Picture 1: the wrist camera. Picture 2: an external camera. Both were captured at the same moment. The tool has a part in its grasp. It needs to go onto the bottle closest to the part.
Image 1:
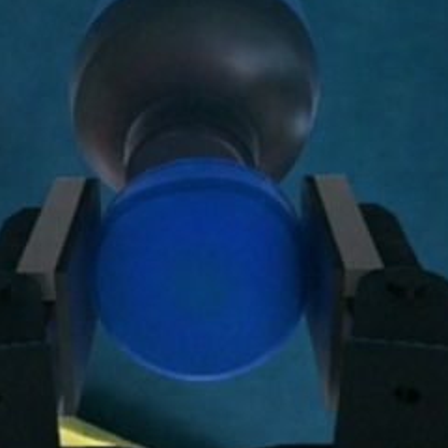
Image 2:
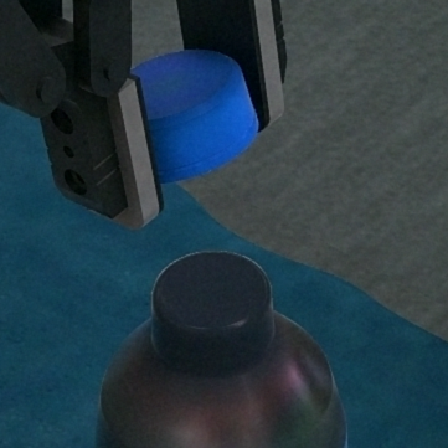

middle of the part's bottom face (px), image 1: (200, 253)
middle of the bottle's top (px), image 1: (191, 185)
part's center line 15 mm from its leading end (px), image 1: (201, 280)
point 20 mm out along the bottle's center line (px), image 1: (190, 236)
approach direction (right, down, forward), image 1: [-0.01, -0.45, 0.90]
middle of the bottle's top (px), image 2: (211, 288)
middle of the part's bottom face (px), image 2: (182, 142)
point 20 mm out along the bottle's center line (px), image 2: (208, 223)
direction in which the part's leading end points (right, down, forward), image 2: [0.28, 0.82, 0.50]
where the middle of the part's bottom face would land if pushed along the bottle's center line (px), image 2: (190, 268)
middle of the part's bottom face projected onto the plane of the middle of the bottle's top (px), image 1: (199, 150)
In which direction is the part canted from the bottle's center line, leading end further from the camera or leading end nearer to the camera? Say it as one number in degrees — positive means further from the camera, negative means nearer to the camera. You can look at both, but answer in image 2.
-12.4
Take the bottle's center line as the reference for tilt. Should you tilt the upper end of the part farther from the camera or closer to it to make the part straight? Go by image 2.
closer
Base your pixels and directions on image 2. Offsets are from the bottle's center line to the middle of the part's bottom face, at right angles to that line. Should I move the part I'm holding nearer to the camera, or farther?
I should move it nearer.
